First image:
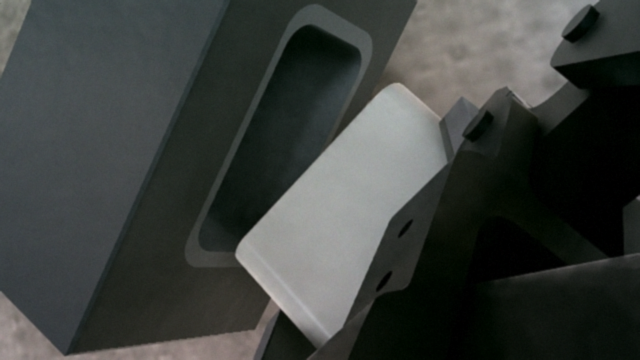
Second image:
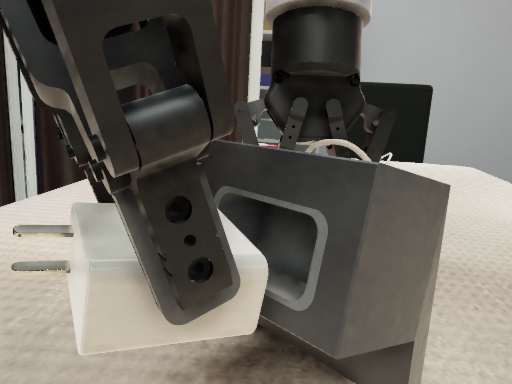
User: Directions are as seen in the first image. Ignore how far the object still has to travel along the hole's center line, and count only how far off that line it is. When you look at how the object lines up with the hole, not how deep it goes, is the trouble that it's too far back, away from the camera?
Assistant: Yes
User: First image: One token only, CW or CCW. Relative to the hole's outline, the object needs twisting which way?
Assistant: CCW
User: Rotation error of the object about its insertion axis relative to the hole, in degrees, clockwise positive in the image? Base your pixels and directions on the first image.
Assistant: +11
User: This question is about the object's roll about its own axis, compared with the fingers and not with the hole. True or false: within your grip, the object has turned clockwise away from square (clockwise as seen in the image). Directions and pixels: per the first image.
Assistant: True
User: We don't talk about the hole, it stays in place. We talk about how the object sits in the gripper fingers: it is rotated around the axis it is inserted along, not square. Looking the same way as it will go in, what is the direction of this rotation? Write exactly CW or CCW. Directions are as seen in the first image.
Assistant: CW
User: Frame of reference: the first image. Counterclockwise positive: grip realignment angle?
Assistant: +12°
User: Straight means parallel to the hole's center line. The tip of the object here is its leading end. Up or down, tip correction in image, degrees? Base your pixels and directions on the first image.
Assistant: Down 13°
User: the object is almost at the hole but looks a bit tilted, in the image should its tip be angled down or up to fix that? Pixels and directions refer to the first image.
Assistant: its tip should be angled down.
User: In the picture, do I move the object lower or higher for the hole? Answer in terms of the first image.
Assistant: Move it higher in the picture.
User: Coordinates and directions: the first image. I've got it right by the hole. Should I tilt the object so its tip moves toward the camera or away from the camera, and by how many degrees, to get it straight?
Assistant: Tip away from the camera, 9°
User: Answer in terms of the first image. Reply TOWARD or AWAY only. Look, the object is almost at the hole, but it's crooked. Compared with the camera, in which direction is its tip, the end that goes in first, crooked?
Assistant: TOWARD
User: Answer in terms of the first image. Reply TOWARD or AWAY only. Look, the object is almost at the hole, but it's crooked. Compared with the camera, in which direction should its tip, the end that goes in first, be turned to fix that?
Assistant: AWAY
